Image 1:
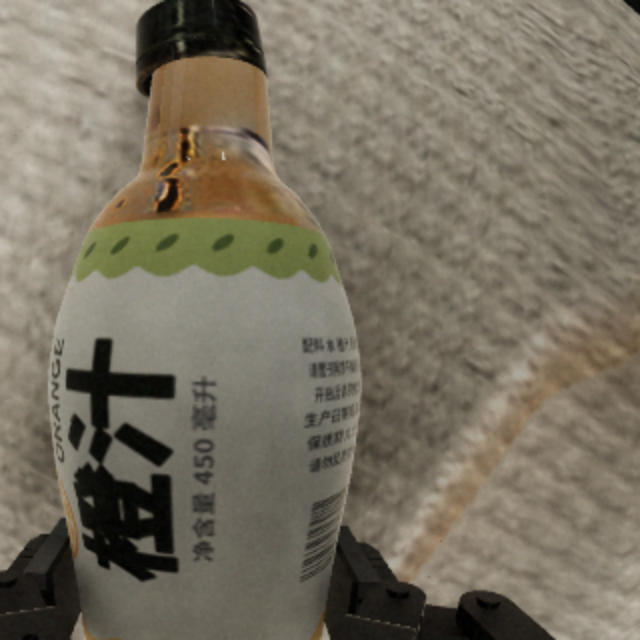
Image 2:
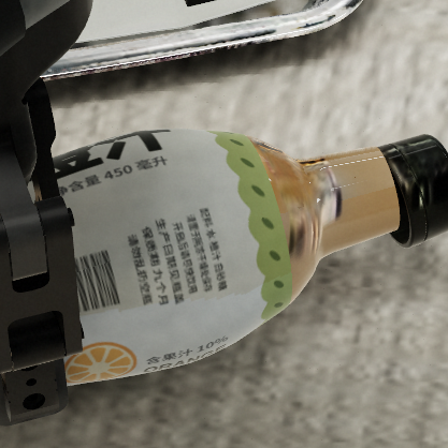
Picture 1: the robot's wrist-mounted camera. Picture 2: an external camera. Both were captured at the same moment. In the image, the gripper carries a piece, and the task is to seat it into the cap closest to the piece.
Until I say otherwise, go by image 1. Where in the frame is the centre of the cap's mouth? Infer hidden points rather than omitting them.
(201,83)
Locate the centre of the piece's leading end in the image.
(209,79)
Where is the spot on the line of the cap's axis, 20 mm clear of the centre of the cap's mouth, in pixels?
(208,158)
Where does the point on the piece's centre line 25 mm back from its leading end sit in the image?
(207,180)
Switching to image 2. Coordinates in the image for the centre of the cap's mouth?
(388,199)
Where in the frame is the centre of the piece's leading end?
(384,188)
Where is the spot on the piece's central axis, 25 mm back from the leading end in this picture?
(305,209)
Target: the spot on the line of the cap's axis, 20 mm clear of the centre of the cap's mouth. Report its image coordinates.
(328,220)
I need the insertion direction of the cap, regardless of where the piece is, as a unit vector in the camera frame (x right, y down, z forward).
[0.90, -0.33, 0.29]
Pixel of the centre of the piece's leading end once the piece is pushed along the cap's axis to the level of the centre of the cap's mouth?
(390,185)
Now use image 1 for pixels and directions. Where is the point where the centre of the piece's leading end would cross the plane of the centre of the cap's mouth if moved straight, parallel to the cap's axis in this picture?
(208,71)
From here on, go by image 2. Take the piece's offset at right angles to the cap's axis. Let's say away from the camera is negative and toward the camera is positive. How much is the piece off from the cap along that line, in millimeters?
+6.2 mm
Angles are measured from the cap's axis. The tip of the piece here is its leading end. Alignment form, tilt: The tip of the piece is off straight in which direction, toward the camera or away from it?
The tip is off straight by 3° toward the camera.
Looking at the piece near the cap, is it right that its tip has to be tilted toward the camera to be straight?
No
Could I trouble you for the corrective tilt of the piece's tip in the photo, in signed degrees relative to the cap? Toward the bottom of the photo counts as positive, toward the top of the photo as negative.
-4°
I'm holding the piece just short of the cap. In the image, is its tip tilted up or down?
Down
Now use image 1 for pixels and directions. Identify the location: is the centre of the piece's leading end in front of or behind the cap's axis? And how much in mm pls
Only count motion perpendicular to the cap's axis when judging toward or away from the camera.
7.0 mm in front
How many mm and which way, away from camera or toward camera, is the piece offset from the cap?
7.0 mm toward the camera.
